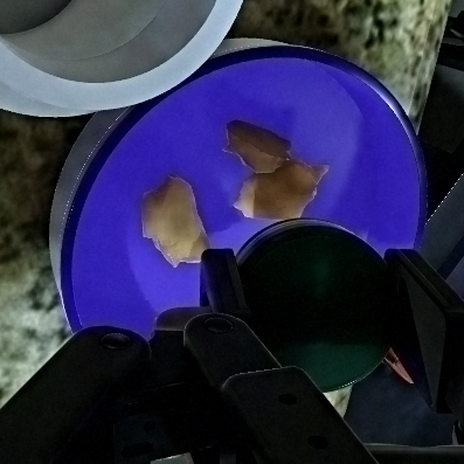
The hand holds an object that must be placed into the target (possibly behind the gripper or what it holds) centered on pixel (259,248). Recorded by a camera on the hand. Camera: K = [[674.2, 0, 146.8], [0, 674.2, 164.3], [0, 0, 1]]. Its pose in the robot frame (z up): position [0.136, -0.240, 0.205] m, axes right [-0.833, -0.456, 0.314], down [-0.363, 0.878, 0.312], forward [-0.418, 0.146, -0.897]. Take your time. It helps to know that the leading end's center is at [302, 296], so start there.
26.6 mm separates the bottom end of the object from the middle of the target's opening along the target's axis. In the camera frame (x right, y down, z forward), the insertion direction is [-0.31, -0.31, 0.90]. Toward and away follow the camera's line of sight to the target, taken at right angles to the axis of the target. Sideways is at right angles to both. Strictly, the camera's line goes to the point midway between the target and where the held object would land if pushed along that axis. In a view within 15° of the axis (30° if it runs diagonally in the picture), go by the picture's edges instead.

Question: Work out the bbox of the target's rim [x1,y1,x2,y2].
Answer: [72, 58, 420, 410]

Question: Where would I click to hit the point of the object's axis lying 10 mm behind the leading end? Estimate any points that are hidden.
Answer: [311, 307]

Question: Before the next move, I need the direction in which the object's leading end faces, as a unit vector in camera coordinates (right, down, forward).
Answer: [0.02, -0.07, 1.00]

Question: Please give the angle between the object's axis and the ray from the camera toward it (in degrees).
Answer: 19°

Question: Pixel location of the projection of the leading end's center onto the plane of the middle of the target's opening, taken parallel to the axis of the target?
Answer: [254, 250]

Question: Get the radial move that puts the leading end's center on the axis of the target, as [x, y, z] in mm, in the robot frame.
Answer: [-1.4, -1.2, 0.0]

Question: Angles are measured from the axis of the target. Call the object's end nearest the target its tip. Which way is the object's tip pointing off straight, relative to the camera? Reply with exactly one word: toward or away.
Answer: away

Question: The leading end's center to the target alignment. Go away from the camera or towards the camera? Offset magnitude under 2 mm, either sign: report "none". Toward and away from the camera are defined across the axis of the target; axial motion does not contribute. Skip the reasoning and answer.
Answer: none

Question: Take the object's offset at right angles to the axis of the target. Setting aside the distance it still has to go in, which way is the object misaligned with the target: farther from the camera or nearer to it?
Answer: Nearer

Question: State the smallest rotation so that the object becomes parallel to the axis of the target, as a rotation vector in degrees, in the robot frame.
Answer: [-4, -24, 0]
